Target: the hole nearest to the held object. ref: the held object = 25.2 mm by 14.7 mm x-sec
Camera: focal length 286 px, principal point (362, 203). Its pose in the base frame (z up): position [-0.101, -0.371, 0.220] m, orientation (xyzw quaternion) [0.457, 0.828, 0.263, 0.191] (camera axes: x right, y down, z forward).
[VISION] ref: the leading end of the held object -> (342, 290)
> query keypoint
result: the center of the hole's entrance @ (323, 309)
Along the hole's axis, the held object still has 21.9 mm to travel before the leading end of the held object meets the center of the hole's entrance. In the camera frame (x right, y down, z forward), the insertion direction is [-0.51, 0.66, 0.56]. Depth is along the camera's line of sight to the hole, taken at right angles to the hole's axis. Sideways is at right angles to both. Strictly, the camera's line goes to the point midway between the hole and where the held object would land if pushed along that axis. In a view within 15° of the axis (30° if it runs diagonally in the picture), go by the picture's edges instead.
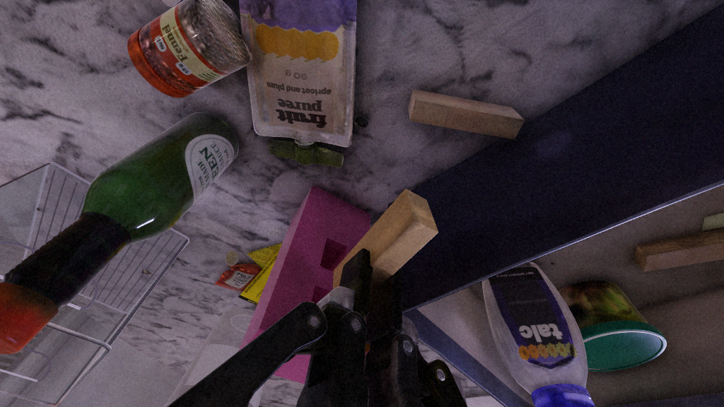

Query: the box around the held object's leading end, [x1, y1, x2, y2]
[331, 270, 353, 312]
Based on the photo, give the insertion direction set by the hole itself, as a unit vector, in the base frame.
[1.00, 0.00, 0.00]
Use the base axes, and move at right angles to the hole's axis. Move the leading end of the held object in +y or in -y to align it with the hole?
-y
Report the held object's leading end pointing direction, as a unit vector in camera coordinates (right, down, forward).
[-0.54, 0.68, 0.50]
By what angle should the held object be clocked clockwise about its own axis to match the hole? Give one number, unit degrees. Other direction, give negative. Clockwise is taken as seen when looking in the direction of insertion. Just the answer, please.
6
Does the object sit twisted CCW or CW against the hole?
It sits twisted 6° CCW.
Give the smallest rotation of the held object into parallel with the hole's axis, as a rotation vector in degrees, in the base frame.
[0, 4, 2]
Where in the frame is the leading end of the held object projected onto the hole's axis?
(339, 293)
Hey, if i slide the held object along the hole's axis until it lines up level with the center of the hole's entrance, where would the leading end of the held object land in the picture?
(327, 306)
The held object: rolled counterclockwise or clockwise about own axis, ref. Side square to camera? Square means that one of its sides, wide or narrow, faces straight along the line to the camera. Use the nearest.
counterclockwise
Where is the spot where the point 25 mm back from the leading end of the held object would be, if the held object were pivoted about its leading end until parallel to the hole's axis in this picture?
(363, 269)
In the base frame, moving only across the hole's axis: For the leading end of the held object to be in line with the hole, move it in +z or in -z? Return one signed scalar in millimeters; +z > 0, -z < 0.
3
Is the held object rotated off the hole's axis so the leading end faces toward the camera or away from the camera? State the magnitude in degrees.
4° toward
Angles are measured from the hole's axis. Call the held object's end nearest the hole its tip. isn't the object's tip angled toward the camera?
yes
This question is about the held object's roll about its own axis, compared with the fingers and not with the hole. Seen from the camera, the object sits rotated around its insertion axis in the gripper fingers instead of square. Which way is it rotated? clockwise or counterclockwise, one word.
counterclockwise
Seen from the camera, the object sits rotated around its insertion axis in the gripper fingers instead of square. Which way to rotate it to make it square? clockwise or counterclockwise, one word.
clockwise
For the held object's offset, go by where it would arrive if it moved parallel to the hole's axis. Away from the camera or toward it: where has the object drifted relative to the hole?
Away from it
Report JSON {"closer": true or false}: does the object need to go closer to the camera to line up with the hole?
{"closer": true}
